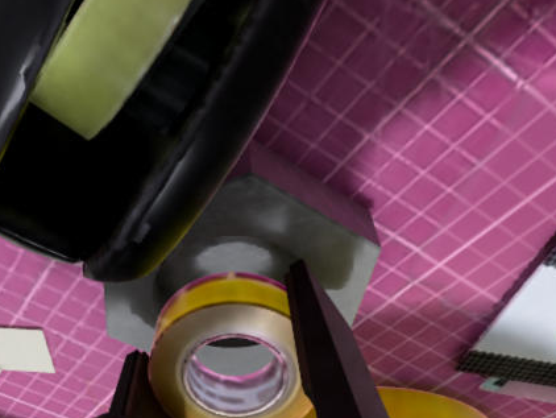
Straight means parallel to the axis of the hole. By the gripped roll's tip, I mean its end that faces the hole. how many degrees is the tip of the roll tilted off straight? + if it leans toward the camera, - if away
-15°
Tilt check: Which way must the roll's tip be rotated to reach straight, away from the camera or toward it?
The tip must be rotated 15° toward the camera.
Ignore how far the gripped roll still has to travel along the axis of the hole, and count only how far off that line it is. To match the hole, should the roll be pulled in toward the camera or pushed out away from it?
Pulled in
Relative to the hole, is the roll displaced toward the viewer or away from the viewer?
Away from the viewer
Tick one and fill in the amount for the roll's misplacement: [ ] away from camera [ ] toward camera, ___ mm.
Away from camera, 4 mm
